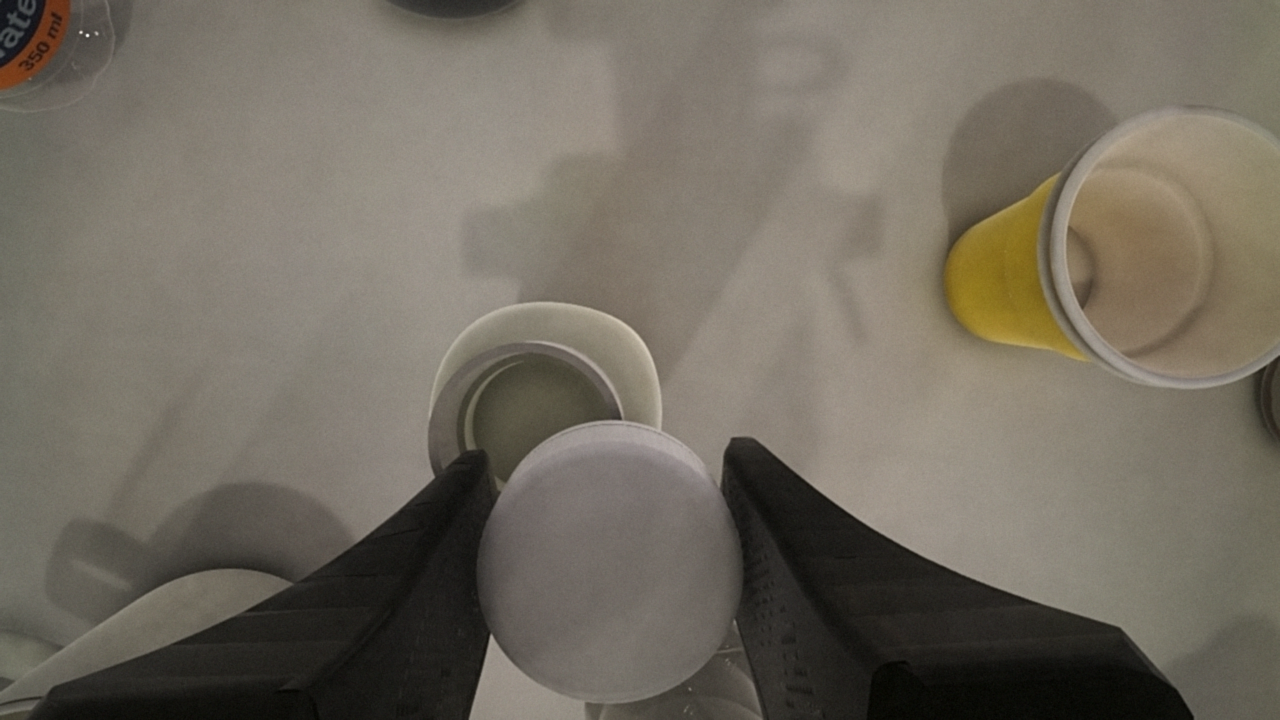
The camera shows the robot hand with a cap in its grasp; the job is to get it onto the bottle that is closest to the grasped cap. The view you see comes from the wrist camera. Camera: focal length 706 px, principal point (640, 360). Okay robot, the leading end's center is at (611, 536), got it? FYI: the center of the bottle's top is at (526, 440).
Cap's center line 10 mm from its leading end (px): (611, 558)
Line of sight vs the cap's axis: 18.3 degrees
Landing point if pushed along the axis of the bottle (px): (611, 530)
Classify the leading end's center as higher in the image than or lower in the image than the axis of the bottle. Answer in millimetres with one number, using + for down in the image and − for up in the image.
15.6
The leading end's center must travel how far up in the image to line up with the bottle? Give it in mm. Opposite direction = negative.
15.6
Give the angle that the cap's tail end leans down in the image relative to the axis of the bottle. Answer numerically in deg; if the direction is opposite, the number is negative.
3.5
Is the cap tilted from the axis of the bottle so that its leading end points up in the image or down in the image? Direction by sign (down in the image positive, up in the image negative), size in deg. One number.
-3.5
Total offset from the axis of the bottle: 21.2 mm
